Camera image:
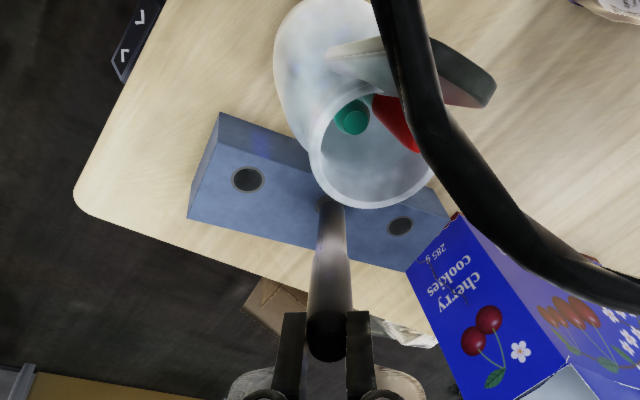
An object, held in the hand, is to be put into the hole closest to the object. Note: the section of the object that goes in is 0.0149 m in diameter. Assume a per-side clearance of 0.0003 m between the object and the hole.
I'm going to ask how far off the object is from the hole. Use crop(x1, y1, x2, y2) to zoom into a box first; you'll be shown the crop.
crop(250, 170, 390, 310)
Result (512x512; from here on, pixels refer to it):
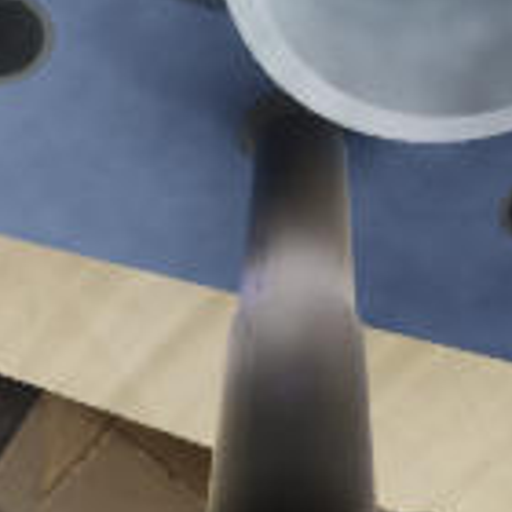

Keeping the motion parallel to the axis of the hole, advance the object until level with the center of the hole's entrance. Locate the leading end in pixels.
(294, 129)

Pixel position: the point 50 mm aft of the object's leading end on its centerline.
(297, 290)

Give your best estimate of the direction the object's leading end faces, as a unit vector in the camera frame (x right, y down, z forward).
[0.04, -0.34, 0.94]

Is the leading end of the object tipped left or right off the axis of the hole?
right

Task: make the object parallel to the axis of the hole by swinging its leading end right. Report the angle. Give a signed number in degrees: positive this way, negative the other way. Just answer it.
-6

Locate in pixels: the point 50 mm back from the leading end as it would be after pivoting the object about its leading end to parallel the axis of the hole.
(362, 390)

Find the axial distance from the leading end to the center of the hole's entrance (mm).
5.5 mm

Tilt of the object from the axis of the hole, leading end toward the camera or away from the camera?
away

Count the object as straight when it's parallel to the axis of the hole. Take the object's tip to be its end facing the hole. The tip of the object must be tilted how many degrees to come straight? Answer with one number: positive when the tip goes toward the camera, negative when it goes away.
+22°

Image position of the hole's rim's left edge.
(249, 140)

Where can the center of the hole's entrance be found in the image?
(294, 129)

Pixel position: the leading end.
(300, 151)
